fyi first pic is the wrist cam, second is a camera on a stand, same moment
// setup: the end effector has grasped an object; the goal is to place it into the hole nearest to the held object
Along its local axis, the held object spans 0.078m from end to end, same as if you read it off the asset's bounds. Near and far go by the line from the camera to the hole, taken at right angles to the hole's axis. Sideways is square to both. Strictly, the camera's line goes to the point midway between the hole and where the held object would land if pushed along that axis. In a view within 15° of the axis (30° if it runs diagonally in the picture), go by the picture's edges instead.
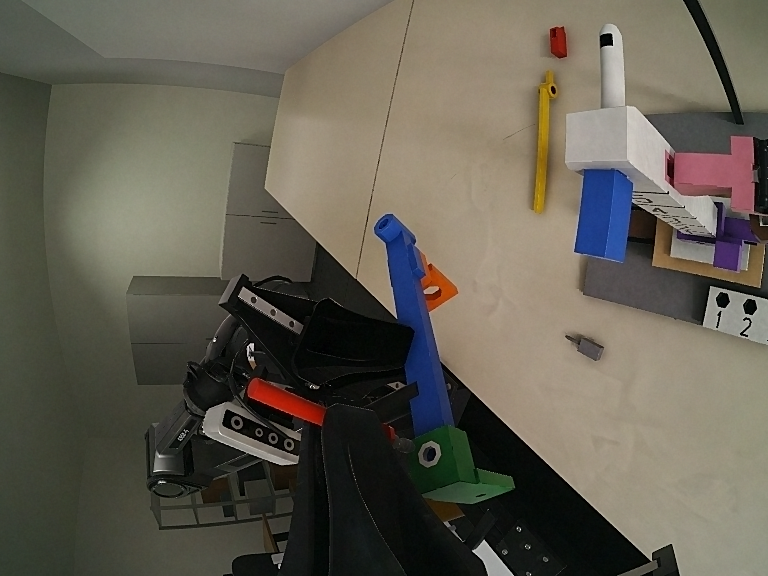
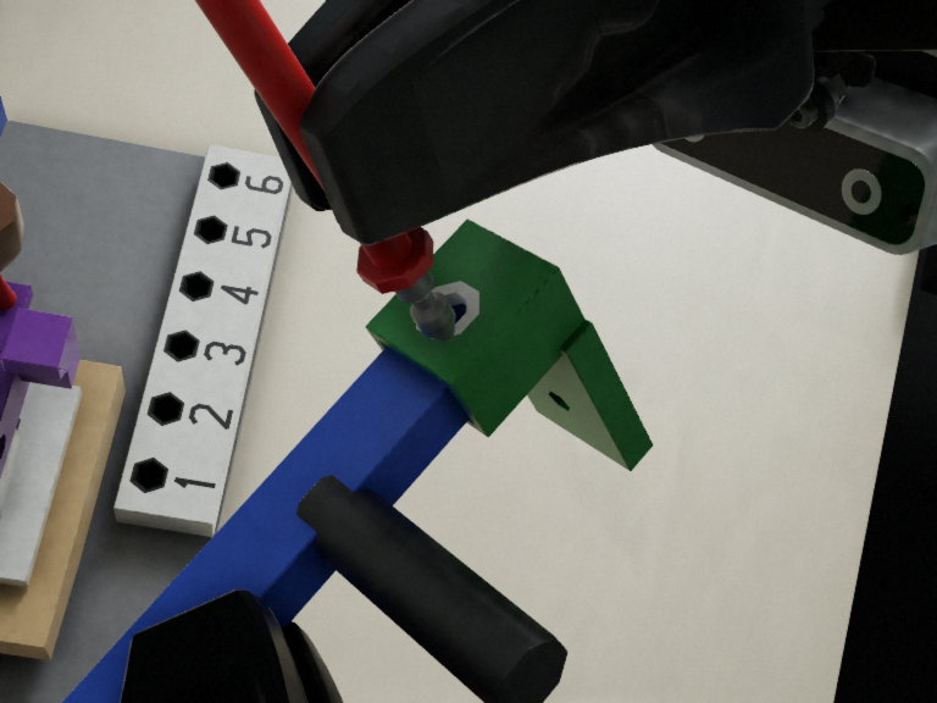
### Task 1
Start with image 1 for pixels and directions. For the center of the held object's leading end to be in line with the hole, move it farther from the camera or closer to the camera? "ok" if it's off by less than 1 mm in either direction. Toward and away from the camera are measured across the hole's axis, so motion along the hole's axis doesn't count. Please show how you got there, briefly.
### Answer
Image 1: leading end at (412,447), hole at (429,454)
Image 2: leading end at (446,334), hole at (447,310)
Let g be the gap along the axis, d the offset away from image 1's camera, and s the offset downward in image 1
s ≈ -0.4 mm
In image 1 it looks 7.7 mm out along the axis: 0.58 g + 0.81 d = 7.7
In image 2 it looks -3.0 mm out along the axis: 0.69 g - 0.7 d - 0.18 s = -3.0
Solving: g = 3.0 mm, d = 7.4 mm
So: closer
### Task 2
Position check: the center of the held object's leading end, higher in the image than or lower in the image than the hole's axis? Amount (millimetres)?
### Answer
higher, 0.4 mm
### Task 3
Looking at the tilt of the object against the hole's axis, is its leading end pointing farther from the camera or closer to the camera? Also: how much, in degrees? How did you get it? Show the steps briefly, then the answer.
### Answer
Leading end at (412,447)
50 mm back along its center line: (323,416)
If it were straight, that would be at (324,416)
The difference has a component of 0.9 px farther from the camera
At about 1.8 px/mm, that's 0.9 / 1.8 = 0.5 mm
Its rear end leans asin(0.5 / 50) = 1° that way, so its leading end points closer to the camera
So: closer, 1°
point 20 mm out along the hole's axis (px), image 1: (400,445)
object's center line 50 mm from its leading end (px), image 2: (301,113)
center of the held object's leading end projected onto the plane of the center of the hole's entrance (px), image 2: (452,344)
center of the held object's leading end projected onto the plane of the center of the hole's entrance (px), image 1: (416,449)
